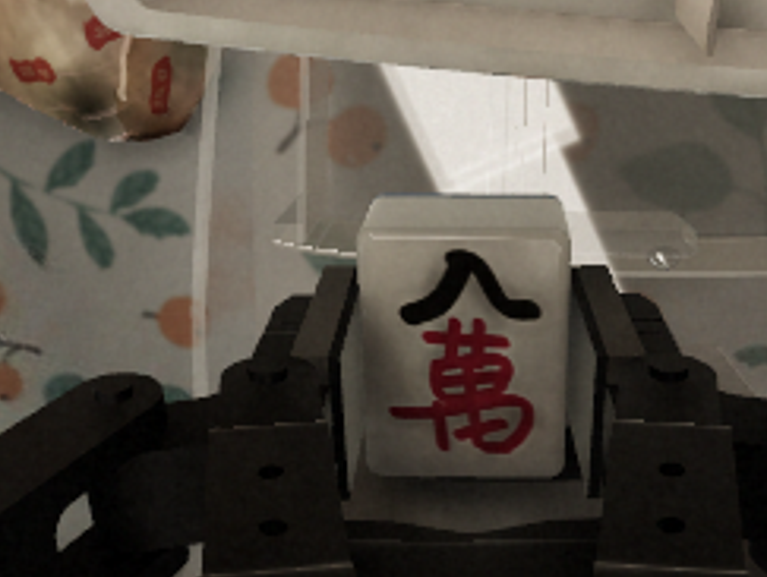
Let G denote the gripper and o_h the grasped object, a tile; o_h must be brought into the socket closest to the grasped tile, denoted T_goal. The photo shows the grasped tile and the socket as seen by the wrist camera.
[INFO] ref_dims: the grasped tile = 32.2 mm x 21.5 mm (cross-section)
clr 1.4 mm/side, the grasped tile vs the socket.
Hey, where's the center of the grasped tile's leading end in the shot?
(467, 448)
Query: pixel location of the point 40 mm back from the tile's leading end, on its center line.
(465, 227)
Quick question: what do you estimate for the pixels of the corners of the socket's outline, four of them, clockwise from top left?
(435, 423), (618, 424), (640, 479), (432, 480)
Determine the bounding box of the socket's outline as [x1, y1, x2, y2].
[432, 423, 640, 480]
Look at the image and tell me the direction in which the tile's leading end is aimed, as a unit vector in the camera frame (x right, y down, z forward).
[0.00, 0.96, 0.28]
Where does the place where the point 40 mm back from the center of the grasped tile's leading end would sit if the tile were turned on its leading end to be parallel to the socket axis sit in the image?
(471, 221)
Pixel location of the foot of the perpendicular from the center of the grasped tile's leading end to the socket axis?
(532, 437)
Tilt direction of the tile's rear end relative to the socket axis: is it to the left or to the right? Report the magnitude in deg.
Left, 1°
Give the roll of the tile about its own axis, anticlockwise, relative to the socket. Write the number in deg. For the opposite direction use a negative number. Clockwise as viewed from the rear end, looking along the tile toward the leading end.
-2
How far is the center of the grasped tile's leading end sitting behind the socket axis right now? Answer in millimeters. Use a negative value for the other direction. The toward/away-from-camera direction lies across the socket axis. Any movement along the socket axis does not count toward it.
-5.4
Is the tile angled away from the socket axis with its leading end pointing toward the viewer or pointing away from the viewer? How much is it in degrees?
Away, 5°
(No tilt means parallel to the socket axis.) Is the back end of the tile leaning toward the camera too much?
Yes
